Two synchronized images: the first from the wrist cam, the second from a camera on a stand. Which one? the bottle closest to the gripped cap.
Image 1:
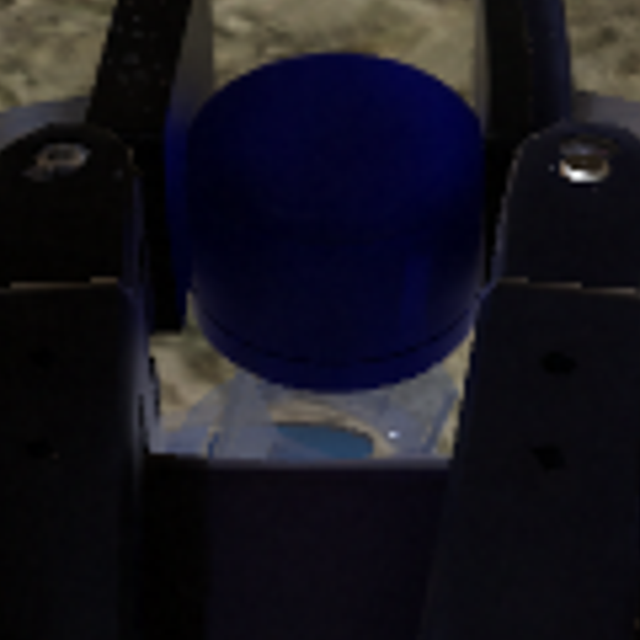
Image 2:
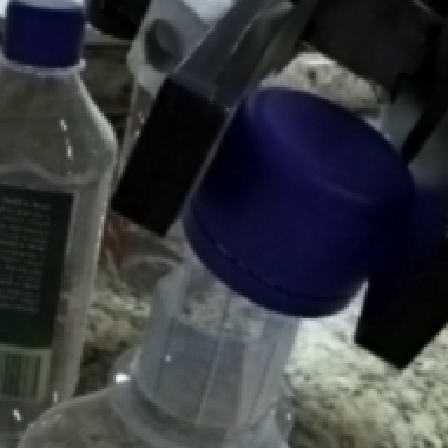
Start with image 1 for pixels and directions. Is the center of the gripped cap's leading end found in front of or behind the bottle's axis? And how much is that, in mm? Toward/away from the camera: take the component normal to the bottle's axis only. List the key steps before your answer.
Image 1: lower end at (336, 290), bottle at (348, 382)
Image 2: lower end at (270, 246), bottle at (229, 301)
Let g be the gap along the axis, d the offset away from image 1's camera, and s the offset to the right in image 1
s ≈ -4.3 mm
In image 1 it looks 8.2 mm out along the axis: 0.62 g + 0.78 d + 0.01 s = 8.2
In image 2 it looks 9.5 mm out along the axis: 0.86 g - 0.49 d + 0.15 s = 9.5
Solving: g = 12.3 mm, d = 0.8 mm
Answer: 0.8 mm behind

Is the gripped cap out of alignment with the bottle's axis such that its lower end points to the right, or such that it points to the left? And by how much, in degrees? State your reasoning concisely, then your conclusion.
Lower end at (336, 290)
20 mm back along its center line: (335, 130)
If it were straight, that would be at (382, 153)
The difference has a component of 52.1 px to the left
At about 10.85 px/mm, that's 52.1 / 10.85 = 4.8 mm
Its top leans asin(4.8 / 20) = 14° that way, so its lower end points to the right
Answer: 14° right

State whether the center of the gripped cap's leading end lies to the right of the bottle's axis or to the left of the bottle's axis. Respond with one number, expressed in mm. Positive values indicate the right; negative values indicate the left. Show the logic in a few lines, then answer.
Lower end at (336, 290), bottle at (348, 382)
Gap along the axis ≈ 12.2 mm
Pushed straight on, it lands at (312, 363)
Its miss has a component of 40.5 px to the left
Scale that way ≈ 9.53 px/mm
Offset = 40.5 / 9.53 = 4.2 mm
Answer: -4.2

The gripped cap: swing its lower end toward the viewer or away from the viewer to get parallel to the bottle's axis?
away
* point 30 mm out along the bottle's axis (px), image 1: (418, 190)
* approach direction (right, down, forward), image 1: [-0.28, 0.65, 0.71]
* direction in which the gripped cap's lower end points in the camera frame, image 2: [-0.33, 0.68, 0.65]
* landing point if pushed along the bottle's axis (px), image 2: (250, 313)

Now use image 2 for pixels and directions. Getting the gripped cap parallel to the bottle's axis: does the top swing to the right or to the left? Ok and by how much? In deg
12° left
